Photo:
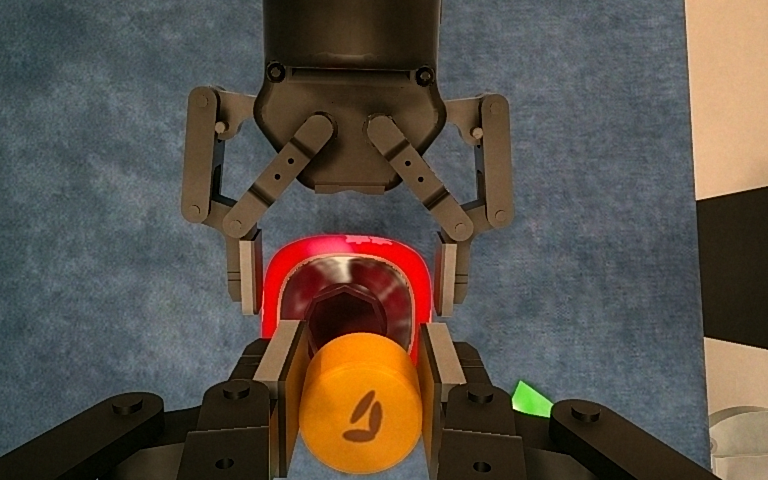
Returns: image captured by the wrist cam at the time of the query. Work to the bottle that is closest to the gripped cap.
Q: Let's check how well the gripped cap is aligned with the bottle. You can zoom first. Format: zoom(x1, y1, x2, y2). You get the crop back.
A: zoom(200, 150, 530, 480)
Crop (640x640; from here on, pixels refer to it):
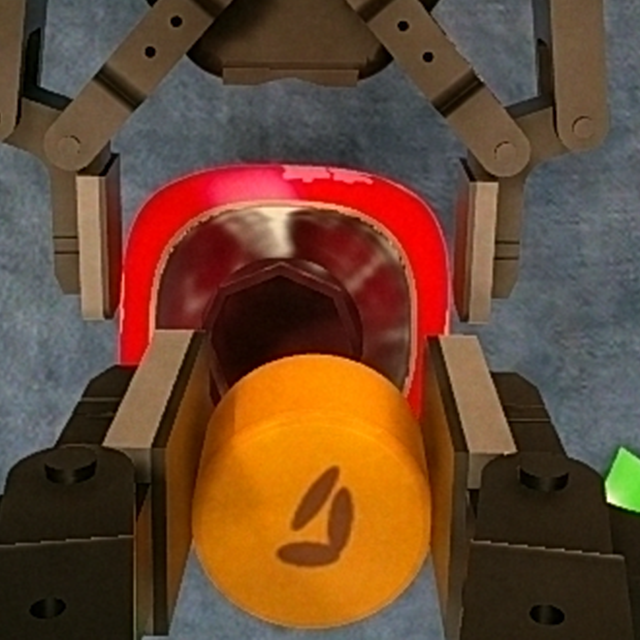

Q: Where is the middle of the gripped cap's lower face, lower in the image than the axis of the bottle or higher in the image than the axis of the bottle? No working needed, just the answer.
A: lower

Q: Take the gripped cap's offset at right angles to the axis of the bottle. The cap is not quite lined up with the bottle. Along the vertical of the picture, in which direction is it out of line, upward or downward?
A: Downward

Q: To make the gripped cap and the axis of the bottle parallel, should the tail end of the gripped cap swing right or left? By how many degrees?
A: right, 1°

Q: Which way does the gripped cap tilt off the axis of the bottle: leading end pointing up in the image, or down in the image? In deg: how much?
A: up, 17°

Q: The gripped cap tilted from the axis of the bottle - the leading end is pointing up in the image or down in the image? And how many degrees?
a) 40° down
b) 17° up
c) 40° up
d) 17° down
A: b

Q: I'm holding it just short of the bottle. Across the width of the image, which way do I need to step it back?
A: To the left.

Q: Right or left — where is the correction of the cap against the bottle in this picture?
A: Left

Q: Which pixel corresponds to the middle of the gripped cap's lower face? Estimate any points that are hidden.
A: [313, 456]

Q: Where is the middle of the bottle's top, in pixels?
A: [278, 350]

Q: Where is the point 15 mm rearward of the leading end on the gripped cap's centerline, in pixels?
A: [312, 514]

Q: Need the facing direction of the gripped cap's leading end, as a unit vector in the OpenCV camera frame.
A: [-0.03, -0.24, 0.97]

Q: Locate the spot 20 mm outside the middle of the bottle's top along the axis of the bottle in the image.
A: [274, 366]

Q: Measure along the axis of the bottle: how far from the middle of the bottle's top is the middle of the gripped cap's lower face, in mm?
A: Hard to tell from nearly end-on: probably 9 to 28 mm. A look from the side would settle it.

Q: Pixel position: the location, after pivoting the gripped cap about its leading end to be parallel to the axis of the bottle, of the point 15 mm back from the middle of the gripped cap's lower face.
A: [314, 480]

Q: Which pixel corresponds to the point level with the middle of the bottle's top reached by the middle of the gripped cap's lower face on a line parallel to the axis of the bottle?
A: [313, 440]
